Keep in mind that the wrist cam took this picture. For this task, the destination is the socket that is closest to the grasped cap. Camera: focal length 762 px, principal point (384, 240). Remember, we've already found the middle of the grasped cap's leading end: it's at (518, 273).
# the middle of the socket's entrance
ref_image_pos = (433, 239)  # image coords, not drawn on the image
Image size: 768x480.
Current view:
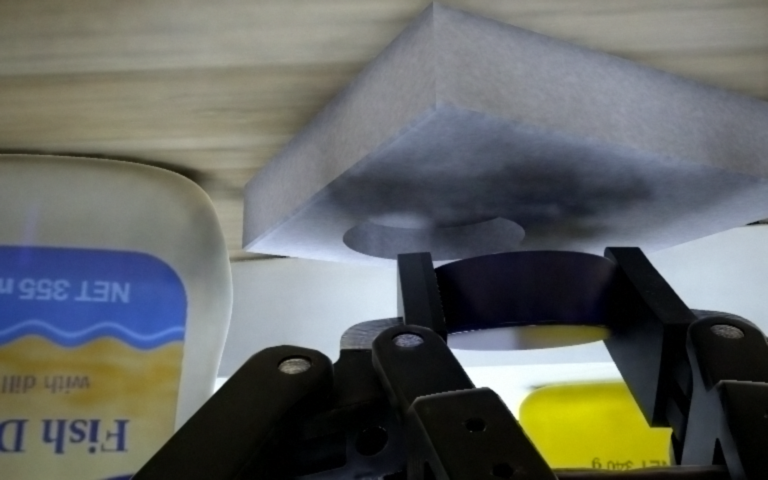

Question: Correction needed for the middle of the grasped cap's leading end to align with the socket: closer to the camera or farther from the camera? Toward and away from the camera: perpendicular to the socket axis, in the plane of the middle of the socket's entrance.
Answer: Farther
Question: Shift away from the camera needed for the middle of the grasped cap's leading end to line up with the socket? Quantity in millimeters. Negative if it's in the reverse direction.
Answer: 4.2
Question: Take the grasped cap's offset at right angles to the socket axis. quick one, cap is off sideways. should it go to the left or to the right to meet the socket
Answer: to the left
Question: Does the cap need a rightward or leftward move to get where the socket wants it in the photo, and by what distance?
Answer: Leftward, 18.4 mm
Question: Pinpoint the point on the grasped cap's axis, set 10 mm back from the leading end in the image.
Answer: (522, 319)
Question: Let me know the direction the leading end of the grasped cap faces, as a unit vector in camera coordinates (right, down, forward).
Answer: [-0.03, -0.96, 0.27]
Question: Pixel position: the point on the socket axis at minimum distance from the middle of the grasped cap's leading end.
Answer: (434, 281)
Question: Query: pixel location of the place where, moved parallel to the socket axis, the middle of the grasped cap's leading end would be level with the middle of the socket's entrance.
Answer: (515, 230)
